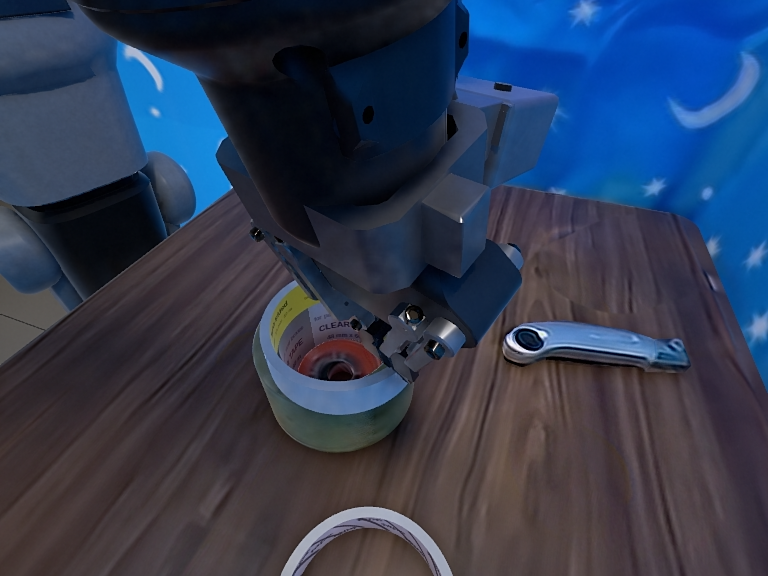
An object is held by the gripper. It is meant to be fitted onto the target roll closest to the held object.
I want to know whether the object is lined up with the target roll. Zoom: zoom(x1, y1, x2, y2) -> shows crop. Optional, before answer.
zoom(180, 196, 560, 576)
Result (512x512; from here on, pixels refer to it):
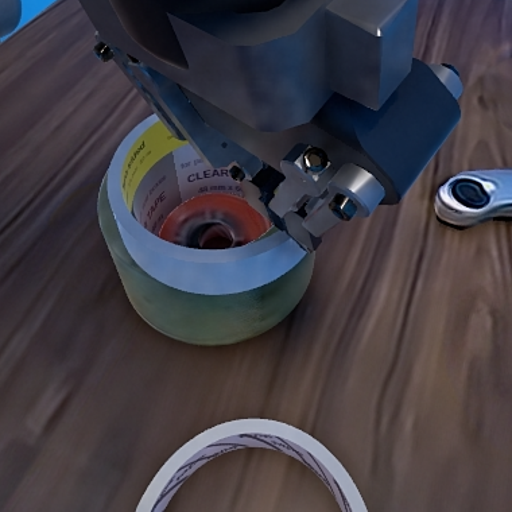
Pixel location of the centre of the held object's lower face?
[222, 199]
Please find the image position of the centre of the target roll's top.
[211, 183]
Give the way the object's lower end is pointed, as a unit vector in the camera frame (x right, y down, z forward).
[-0.01, 0.72, 0.69]
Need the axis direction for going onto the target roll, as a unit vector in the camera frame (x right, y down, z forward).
[-0.01, 0.72, 0.69]
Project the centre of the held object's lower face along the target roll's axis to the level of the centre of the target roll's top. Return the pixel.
[224, 219]
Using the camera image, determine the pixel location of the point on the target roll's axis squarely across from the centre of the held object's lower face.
[209, 163]
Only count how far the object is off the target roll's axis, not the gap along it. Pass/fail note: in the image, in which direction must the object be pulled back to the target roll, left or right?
Left
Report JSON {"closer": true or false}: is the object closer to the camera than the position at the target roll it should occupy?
{"closer": true}
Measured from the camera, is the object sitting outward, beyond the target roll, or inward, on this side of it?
Inward
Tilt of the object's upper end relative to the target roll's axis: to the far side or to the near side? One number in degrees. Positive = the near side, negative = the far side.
0
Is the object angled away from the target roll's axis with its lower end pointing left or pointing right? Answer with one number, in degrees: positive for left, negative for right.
0
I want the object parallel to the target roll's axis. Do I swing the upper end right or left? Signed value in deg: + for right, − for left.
0
